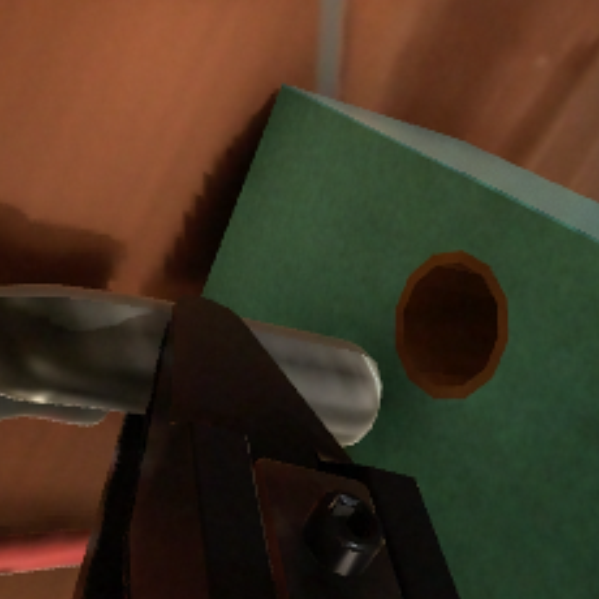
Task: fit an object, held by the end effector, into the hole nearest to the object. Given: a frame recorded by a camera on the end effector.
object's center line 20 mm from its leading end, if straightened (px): [231, 387]
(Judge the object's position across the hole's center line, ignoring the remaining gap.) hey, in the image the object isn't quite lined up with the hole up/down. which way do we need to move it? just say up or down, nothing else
up
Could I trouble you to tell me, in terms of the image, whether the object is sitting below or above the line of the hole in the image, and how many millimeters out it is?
Below, 9.9 mm
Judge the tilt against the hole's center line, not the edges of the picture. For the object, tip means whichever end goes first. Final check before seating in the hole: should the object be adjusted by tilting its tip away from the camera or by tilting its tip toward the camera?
It should be adjusted by tilting its tip 12° away from the camera.
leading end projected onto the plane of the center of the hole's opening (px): [409, 402]
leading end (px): [361, 398]
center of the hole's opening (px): [448, 324]
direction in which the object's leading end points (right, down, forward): [0.88, 0.28, 0.38]
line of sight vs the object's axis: 57°
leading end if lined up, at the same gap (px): [402, 316]
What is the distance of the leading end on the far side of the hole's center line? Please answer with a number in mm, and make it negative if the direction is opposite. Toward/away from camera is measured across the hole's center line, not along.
5.4
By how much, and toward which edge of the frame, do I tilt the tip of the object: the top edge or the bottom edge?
5° toward the top edge
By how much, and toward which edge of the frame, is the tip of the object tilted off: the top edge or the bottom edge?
5° toward the bottom edge
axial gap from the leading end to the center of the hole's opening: 8.3 mm
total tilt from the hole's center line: 13°
